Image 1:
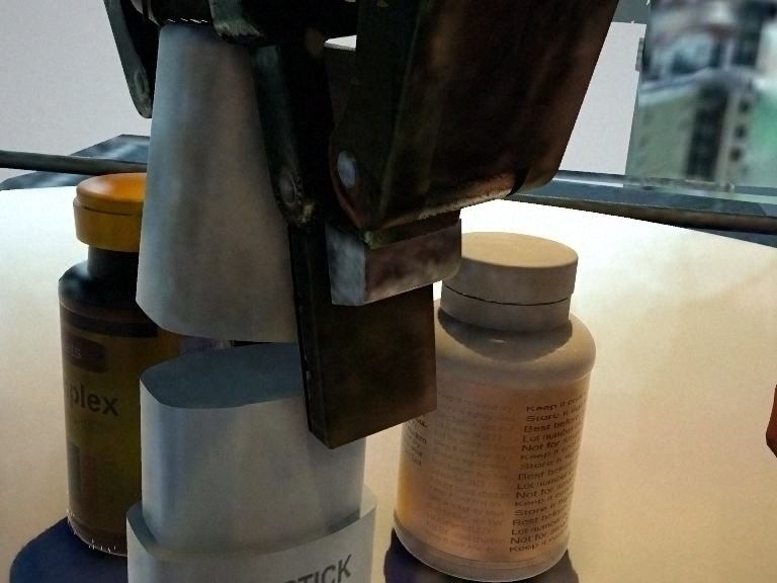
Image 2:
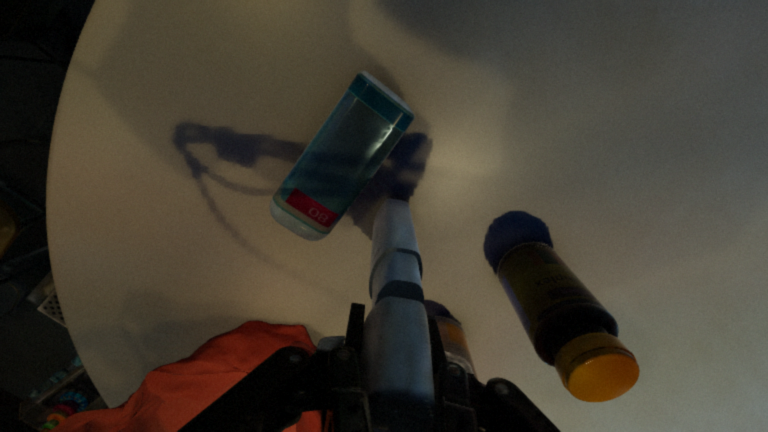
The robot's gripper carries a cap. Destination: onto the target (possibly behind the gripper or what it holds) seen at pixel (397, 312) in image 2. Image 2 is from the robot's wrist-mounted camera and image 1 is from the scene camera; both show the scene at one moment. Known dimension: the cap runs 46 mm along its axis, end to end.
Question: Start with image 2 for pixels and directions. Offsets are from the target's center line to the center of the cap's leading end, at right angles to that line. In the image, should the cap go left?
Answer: No

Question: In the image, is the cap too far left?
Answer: Yes

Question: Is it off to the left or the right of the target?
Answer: left

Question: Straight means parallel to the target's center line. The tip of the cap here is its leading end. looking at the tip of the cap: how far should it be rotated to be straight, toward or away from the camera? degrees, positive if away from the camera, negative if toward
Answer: +5°

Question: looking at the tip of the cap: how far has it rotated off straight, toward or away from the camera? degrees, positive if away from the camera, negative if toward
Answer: -5°

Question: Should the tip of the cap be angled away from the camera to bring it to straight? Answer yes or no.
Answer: yes

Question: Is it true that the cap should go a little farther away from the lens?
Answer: No

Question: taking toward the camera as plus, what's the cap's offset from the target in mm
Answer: -1.5 mm

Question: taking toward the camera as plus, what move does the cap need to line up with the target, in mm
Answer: +1.5 mm

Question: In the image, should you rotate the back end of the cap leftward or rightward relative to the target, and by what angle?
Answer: Rightward, 3°

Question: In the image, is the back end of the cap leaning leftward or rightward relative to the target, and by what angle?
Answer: Leftward, 3°

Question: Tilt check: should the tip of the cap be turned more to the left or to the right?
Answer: left
